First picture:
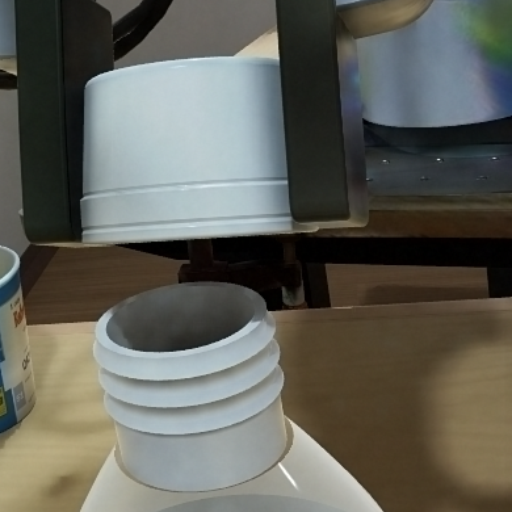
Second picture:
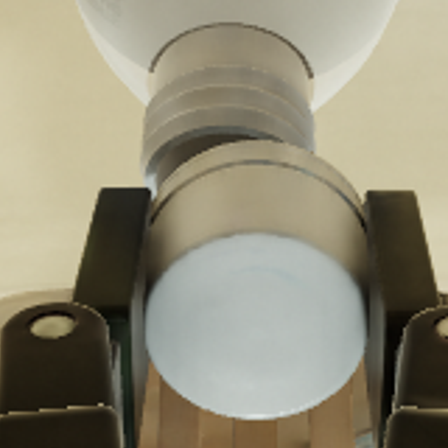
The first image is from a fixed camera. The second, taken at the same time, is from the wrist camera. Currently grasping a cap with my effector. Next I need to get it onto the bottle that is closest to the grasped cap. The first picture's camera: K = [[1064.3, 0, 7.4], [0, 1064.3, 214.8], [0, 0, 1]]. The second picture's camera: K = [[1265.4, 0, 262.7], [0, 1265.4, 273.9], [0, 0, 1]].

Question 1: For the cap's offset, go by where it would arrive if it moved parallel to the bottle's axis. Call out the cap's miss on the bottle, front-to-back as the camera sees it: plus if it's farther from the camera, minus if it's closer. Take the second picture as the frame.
-0.7 mm
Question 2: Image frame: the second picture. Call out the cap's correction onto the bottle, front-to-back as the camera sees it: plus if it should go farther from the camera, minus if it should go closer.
+0.7 mm
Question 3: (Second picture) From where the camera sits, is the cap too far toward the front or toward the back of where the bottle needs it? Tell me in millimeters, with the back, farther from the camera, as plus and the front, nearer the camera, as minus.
-0.7 mm
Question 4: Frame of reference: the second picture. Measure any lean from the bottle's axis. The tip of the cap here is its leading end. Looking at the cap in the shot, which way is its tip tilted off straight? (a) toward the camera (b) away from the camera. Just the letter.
b
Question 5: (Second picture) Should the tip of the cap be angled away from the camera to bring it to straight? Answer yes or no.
no
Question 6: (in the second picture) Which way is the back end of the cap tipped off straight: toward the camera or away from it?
The back end is tipped toward the camera.
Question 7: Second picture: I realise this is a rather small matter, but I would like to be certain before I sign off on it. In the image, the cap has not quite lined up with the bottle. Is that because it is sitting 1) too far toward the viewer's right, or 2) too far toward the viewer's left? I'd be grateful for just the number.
1
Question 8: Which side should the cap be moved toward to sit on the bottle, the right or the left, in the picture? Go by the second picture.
left
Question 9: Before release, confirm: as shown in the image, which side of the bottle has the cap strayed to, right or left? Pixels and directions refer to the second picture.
Right
